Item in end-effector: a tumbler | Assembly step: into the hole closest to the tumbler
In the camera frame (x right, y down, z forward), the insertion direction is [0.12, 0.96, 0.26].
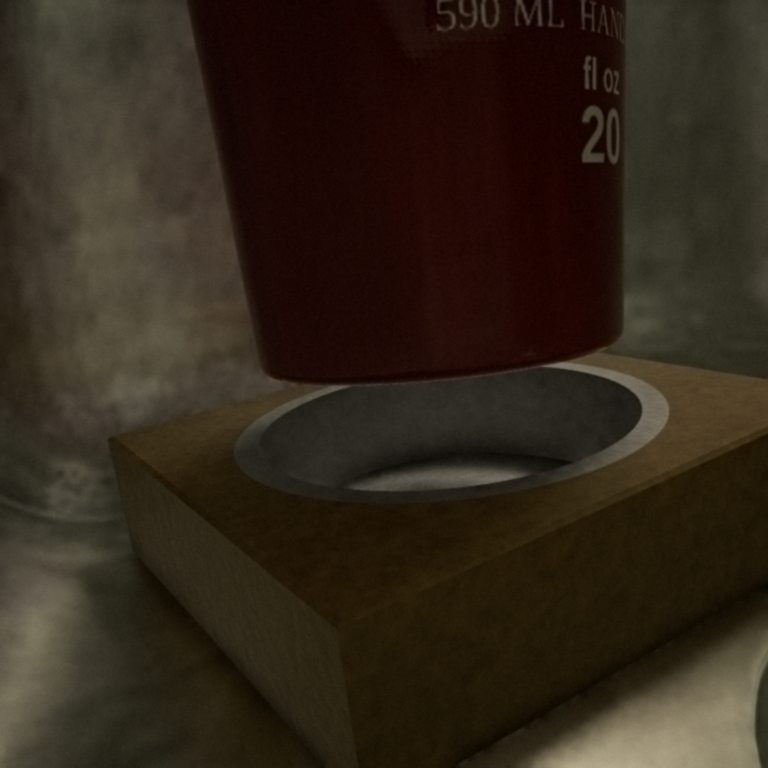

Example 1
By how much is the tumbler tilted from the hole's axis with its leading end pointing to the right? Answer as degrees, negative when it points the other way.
-1

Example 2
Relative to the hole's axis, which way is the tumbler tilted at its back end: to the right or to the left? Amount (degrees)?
Right, 1°

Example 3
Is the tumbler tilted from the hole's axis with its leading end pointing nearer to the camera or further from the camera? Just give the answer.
Nearer
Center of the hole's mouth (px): [445, 415]
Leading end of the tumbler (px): [439, 353]
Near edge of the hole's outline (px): [453, 488]
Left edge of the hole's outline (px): [261, 435]
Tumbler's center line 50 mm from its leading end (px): [413, 86]
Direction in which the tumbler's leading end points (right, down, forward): [0.11, 0.98, 0.16]
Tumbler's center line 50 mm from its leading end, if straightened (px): [409, 83]
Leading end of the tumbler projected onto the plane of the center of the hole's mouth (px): [446, 415]
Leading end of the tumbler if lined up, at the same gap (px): [438, 353]
